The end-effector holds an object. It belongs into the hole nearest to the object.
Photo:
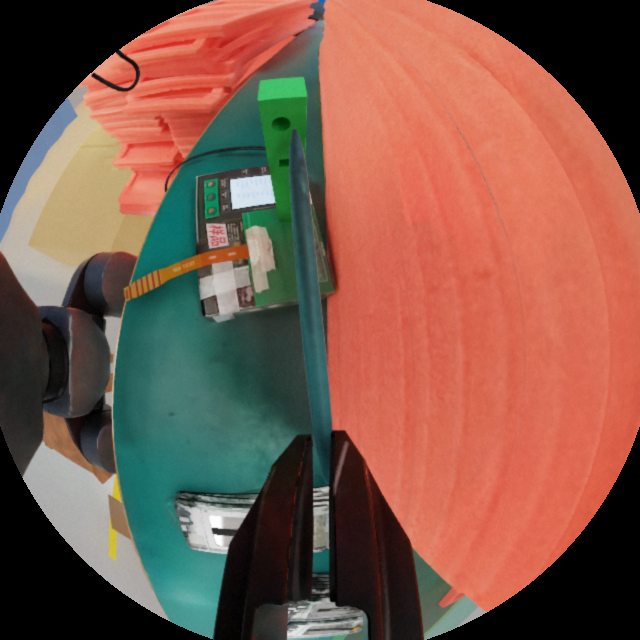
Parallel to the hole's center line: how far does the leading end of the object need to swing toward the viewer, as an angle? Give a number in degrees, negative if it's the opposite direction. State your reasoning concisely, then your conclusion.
Leading end at x=294, y=129
50 mm back along its center line: x=303, y=232
If it were straight, that would be at x=303, y=228
The difference has a component of 4.3 px away from the viewer
At about 1.42 px/mm, that's 4.3 / 1.42 = 3.0 mm
Its back end leans asin(3.0 / 50) = 3° that way, so its leading end points toward the viewer
Answer: -3
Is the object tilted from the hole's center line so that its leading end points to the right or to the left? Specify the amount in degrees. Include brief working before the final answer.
Leading end at x=294, y=129
50 mm back along its center line: x=303, y=232
If it were straight, that would be at x=303, y=228
The difference has a component of 0.8 px to the left
At about 3.16 px/mm, that's 0.8 / 3.16 = 0.3 mm
Its back end leans asin(0.3 / 50) = 0° that way
Answer: 0°
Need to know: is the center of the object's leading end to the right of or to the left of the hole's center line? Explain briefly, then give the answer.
Leading end at x=294, y=129, hole at x=281, y=124
Gap along the axis ≈ 6.4 mm
Pushed straight in, it lands at x=293, y=121
Its miss has a component of 12.9 px to the right
Scale that way ≈ 2.34 px/mm
Offset = 12.9 / 2.34 = 5.5 mm
Answer: Right
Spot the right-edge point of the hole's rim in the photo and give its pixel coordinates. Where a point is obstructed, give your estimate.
x=290, y=123
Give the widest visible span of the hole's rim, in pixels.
19 px
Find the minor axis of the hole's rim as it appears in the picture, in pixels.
14 px
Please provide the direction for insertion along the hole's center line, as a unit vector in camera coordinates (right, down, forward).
[-0.11, -0.99, 0.09]
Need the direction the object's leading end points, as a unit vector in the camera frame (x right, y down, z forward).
[-0.10, -0.99, 0.03]
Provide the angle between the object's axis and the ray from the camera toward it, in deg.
41°
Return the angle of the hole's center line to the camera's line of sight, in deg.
36°
